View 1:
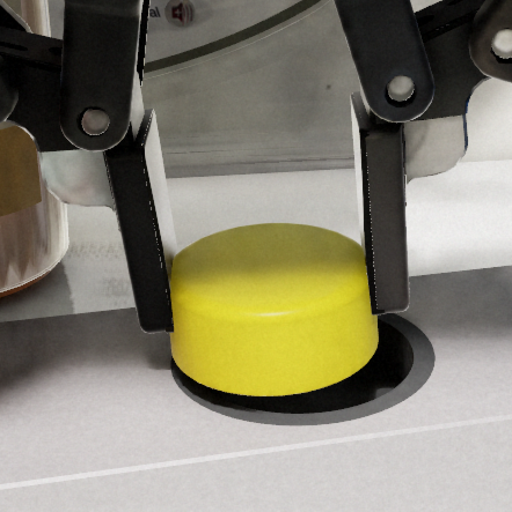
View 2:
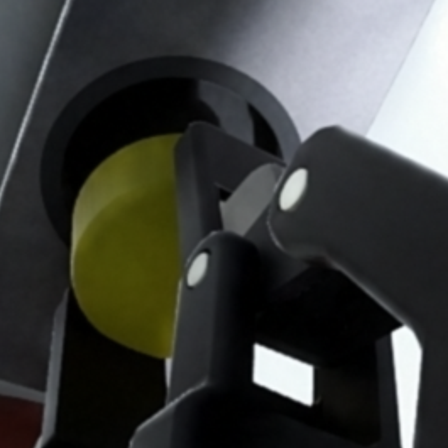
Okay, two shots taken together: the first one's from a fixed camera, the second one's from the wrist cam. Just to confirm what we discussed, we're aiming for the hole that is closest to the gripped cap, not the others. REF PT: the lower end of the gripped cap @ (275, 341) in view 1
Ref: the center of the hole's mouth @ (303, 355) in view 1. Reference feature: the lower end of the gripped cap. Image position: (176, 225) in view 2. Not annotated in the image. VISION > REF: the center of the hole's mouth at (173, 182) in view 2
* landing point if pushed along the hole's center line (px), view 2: (175, 211)
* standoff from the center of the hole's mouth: 5.4 mm
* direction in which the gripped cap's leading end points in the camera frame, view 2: [-0.03, -0.49, 0.87]
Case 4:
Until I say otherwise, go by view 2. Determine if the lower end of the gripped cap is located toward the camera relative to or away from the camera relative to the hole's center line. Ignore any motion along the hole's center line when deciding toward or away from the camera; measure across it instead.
away
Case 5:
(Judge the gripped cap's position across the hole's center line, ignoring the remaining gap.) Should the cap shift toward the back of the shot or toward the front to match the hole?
Toward the front
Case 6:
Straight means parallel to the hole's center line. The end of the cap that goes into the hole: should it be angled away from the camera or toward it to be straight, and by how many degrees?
Away from the camera, 2°
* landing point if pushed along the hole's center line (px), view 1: (276, 365)
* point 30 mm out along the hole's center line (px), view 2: (181, 269)
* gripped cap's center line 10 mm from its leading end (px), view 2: (179, 255)
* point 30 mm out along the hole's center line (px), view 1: (299, 215)
